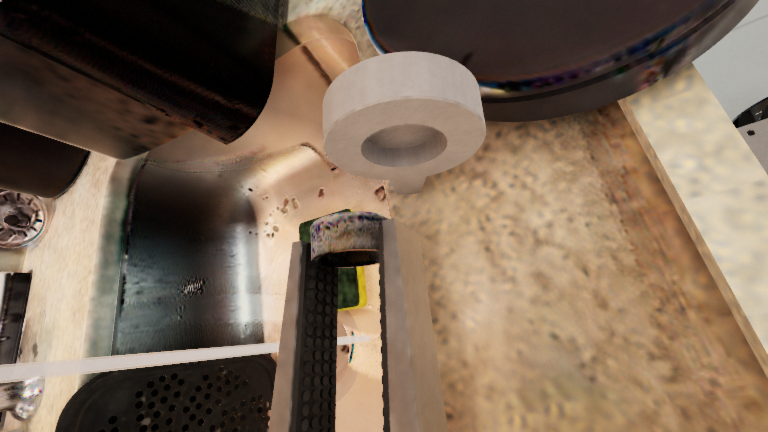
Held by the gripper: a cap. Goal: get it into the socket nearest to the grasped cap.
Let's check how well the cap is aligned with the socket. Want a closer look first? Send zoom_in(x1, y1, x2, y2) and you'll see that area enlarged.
zoom_in(170, 30, 490, 350)
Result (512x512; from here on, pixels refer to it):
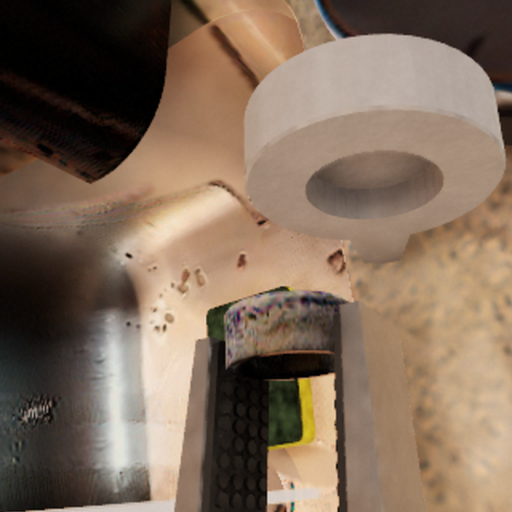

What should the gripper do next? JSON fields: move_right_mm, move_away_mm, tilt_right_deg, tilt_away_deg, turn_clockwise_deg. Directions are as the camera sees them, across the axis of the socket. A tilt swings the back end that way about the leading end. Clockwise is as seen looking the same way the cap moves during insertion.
{"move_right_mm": 20.8, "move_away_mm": -12.5, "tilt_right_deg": -2, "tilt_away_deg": -1, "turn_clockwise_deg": 0}

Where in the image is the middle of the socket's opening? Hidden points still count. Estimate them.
(374, 189)

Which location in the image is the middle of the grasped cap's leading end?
(289, 308)

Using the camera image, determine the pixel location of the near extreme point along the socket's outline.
(378, 150)

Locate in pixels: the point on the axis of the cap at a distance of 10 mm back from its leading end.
(292, 351)

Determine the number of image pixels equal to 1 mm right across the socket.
4.5

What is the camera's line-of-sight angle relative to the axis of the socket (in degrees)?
61°

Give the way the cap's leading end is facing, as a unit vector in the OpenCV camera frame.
[-0.09, -0.95, 0.29]

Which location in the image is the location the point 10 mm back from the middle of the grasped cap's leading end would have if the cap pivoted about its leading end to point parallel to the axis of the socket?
(290, 351)

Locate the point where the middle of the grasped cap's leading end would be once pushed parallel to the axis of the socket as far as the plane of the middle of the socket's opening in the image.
(286, 219)
